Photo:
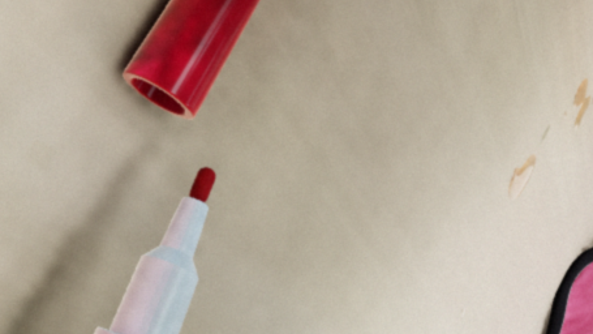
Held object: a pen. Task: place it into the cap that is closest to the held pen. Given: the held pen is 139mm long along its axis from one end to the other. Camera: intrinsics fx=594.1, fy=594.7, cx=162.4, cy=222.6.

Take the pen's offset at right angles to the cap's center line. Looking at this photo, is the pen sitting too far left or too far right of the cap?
It's sitting too far right.

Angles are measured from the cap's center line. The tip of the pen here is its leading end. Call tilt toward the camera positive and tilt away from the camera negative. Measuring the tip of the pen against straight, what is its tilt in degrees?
-11°

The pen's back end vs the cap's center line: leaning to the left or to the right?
Right

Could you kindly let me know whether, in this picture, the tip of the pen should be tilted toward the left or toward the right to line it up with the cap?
The tip should be tilted toward the right.

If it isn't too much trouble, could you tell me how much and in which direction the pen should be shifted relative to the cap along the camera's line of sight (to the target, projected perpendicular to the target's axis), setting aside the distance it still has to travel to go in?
8.8 mm away from the camera

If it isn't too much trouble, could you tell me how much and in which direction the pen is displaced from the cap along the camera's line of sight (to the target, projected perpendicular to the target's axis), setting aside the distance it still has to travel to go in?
8.8 mm toward the camera

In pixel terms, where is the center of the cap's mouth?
[158, 96]

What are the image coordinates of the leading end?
[209, 168]

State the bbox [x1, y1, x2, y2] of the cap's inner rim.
[131, 78, 184, 114]

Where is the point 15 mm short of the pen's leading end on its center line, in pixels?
[180, 242]

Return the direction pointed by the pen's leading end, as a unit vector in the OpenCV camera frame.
[0.37, -0.90, 0.22]

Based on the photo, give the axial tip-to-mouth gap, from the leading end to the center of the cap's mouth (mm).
8.3

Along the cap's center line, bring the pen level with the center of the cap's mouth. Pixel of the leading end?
[232, 130]

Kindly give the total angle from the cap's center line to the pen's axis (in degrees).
13
